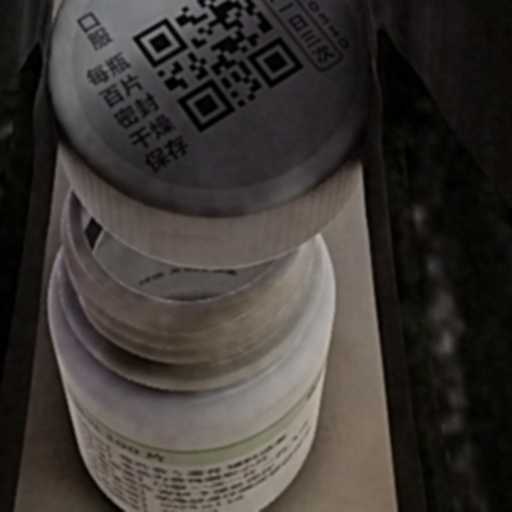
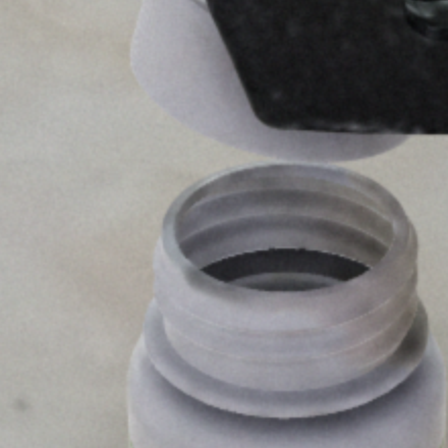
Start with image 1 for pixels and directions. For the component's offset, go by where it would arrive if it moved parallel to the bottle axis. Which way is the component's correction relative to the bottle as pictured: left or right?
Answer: Left

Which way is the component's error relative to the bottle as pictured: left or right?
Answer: Right

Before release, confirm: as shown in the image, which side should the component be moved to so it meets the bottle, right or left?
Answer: Left

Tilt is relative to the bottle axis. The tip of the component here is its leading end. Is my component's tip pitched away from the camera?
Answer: Yes.

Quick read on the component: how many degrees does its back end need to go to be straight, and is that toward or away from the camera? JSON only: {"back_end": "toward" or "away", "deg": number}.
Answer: {"back_end": "away", "deg": 12}
